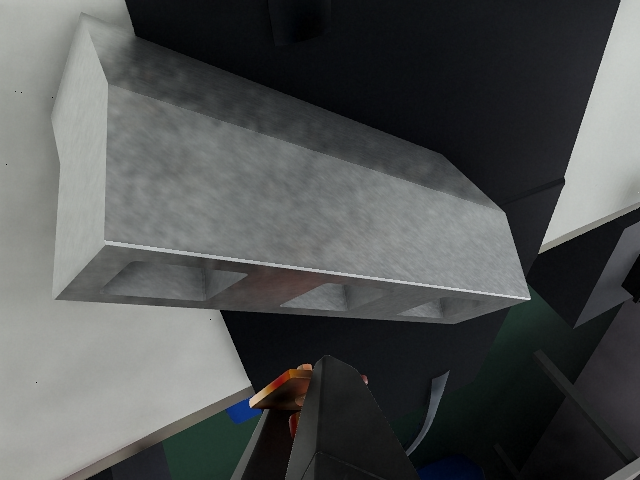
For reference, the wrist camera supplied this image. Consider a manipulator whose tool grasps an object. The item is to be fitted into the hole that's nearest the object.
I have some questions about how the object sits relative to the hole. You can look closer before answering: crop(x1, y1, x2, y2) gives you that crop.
crop(120, 110, 490, 480)
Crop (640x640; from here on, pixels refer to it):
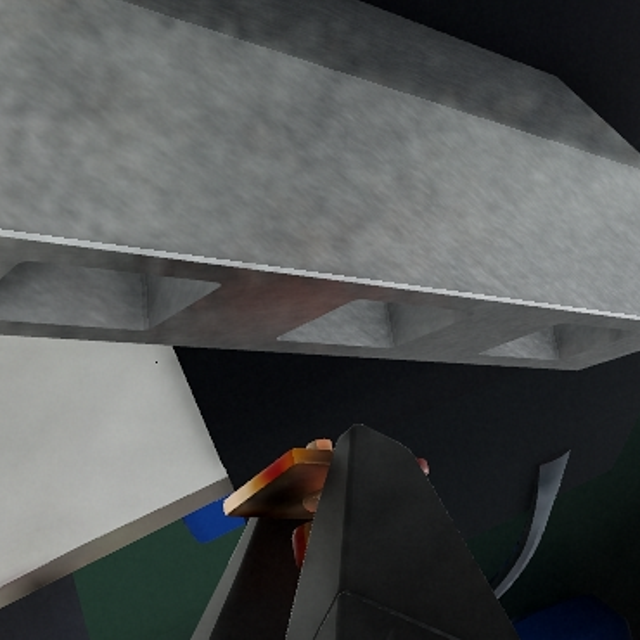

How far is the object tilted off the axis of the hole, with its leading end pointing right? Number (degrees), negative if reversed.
-4

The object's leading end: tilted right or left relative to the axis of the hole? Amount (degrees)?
4° left

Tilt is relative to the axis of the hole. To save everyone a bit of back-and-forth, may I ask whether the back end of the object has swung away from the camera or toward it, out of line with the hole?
Toward

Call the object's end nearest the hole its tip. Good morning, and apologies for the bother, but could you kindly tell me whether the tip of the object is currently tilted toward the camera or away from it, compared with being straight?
Away

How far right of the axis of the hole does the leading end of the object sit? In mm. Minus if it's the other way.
-11.5

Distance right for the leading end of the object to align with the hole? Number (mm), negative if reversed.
11.5

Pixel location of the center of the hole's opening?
[376, 326]

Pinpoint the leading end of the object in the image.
[319, 444]

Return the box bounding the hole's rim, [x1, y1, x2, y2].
[272, 298, 478, 348]

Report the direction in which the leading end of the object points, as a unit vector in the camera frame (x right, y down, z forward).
[-0.20, -0.79, 0.57]

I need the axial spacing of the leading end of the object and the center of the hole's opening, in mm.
17.2

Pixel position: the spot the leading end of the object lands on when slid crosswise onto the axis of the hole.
[392, 433]

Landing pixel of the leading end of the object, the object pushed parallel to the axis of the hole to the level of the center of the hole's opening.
[305, 336]
